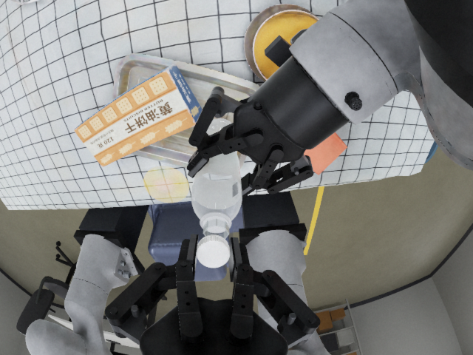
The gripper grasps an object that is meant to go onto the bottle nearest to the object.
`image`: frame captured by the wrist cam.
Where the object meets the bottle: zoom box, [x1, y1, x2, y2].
[170, 190, 270, 290]
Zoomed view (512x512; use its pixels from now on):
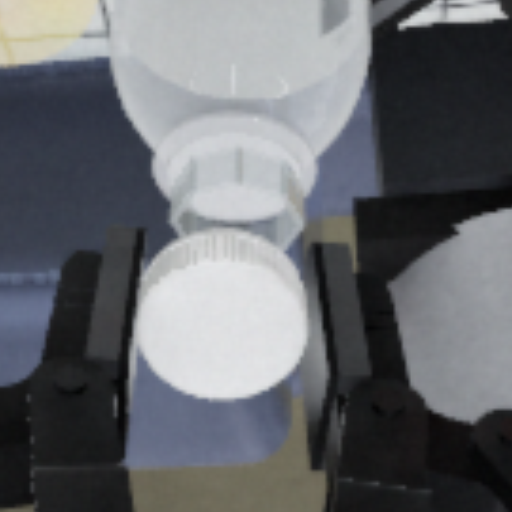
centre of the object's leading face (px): (222, 298)

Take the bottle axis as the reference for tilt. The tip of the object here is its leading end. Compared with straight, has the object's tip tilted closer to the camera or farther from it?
Farther from the camera.

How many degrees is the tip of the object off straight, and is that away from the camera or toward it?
24°, away from the camera
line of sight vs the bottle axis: 52 degrees
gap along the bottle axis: 11.9 mm
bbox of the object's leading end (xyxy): [140, 227, 303, 363]
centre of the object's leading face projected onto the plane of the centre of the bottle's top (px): (224, 246)

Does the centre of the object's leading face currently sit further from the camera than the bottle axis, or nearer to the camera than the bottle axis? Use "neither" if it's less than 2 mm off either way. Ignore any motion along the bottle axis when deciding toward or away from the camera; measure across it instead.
further

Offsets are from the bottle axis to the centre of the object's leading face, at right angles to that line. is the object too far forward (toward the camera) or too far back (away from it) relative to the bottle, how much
too far back, 7.1 mm
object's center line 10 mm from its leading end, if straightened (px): (220, 345)
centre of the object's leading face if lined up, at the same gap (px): (236, 276)
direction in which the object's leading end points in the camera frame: [-0.09, -0.24, 0.97]
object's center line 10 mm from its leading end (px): (222, 328)

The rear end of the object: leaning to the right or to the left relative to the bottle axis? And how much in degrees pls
right, 1 degree
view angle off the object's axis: 32 degrees
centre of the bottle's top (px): (237, 223)
